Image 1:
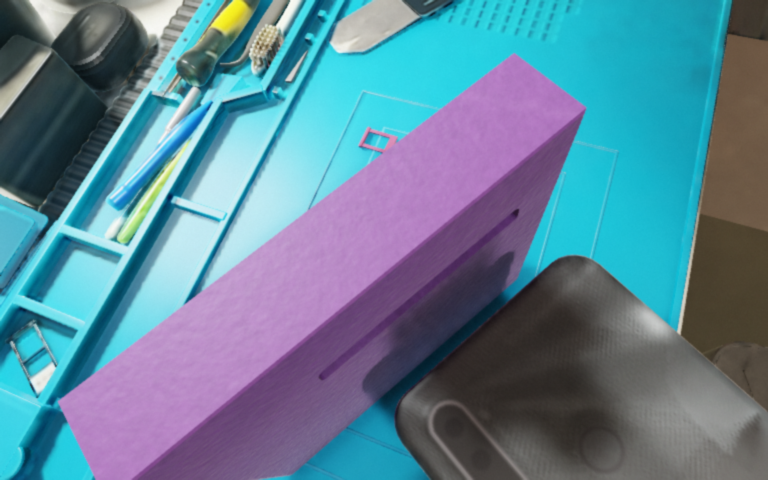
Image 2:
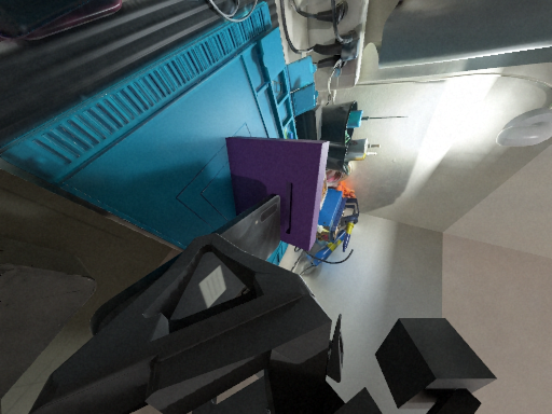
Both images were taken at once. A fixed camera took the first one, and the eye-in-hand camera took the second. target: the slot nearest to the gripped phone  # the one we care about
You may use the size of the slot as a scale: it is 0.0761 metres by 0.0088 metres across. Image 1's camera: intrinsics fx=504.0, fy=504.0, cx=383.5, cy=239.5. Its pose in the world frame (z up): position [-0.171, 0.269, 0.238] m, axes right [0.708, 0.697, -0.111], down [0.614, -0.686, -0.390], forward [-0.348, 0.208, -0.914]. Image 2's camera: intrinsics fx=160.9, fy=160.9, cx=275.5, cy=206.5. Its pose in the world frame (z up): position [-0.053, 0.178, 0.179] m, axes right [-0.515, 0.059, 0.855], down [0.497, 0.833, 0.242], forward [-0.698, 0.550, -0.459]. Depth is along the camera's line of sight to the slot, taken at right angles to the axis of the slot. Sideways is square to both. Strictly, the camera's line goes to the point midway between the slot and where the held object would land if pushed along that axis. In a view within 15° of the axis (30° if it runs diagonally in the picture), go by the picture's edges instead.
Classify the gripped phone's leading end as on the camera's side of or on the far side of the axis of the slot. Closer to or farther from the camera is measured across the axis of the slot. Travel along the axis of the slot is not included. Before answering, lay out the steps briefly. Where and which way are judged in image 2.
Image 2: leading end at [278, 219], slot at [288, 210]
Image 1: leading end at [480, 326], slot at [423, 291]
Let g be the gap along the axis, d the offset away from image 2's camera, and s the offset downward in image 2
s ≈ 0.1 mm
In image 2 it looks 17.1 mm out along the axis: 0.62 g + 0.78 d = 17.1
In image 1 it looks 18.3 mm out along the axis: 0.97 g + 0.18 d - 0.16 s = 18.3
Solving: g = 17.4 mm, d = 8.1 mm
Answer: far side
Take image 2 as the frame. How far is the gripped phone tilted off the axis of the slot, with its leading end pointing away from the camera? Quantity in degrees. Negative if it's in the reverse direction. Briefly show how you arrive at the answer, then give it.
If it were straight, the gripped phone would be seen about 43° from end-on
It's seen about 43° from end-on
Its back end leans 43 - 43 = 0°
Answer: 0
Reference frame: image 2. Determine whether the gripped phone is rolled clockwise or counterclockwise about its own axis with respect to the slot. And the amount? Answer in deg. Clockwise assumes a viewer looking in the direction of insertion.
counterclockwise, 1°
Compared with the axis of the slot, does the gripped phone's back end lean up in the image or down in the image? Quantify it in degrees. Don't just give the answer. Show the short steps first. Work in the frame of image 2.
Leading end at [278, 219]
50 mm back along its center line: [253, 242]
If it were straight, that would be at [253, 242]
The difference has a component of 0.4 px down in the image
At about 0.99 px/mm, that's 0.4 / 0.99 = 0.4 mm
Its back end leans asin(0.4 / 50) = 0° that way
Answer: 0°
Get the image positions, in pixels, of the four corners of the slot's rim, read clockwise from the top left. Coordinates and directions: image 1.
[315, 376], [520, 205], [516, 218], [323, 381]
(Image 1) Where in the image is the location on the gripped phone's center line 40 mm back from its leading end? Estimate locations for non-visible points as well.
[589, 441]
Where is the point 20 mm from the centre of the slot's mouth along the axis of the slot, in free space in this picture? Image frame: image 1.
[471, 344]
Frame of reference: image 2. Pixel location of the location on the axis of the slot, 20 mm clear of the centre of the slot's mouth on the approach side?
[280, 217]
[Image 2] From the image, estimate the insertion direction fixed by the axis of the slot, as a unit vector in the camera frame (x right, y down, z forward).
[0.52, -0.41, 0.75]
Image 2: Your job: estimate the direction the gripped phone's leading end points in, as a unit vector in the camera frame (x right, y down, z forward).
[0.51, -0.41, 0.75]
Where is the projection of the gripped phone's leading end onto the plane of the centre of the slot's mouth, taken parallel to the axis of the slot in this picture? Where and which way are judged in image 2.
[284, 213]
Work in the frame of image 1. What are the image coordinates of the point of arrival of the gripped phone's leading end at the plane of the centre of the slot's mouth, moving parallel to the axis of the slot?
[440, 283]
